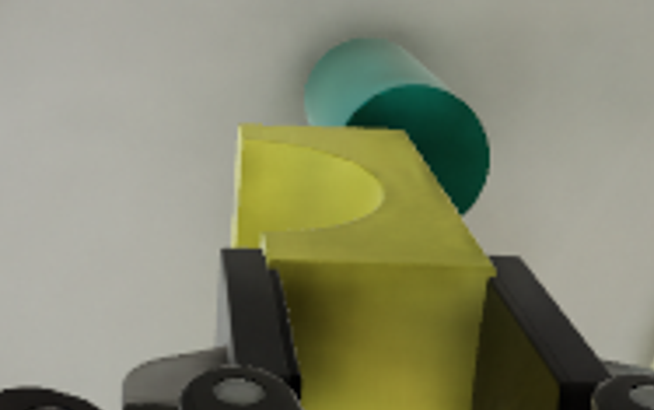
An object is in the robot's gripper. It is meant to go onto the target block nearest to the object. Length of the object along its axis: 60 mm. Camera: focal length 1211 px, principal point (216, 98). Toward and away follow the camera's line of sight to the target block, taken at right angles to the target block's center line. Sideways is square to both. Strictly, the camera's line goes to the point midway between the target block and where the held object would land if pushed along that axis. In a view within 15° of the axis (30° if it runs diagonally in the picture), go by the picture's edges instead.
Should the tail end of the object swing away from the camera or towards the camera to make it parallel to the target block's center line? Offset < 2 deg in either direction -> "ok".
towards
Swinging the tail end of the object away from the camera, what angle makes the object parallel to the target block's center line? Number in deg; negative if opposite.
-4
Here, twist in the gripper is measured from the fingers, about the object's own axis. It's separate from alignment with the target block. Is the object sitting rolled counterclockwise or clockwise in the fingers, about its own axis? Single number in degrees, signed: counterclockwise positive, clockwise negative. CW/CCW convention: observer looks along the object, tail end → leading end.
0
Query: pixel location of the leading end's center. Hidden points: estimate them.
(315, 204)
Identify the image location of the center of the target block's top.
(412, 162)
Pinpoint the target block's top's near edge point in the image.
(374, 94)
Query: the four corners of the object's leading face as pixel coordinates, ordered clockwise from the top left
(238, 122), (404, 128), (389, 282), (228, 277)
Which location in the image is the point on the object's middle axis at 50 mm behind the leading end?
(360, 331)
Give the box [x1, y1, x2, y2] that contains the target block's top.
[334, 84, 491, 237]
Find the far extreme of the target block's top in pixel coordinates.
(449, 227)
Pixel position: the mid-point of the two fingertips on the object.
(361, 324)
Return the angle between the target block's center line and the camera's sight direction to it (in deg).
18 deg
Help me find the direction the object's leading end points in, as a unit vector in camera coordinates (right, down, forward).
[-0.05, -0.27, 0.96]
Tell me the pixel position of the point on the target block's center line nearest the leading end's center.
(416, 167)
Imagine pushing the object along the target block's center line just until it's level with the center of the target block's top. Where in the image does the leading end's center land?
(313, 198)
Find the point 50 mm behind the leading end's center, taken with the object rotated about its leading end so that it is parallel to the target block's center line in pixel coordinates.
(355, 305)
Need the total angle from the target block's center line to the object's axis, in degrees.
5 deg
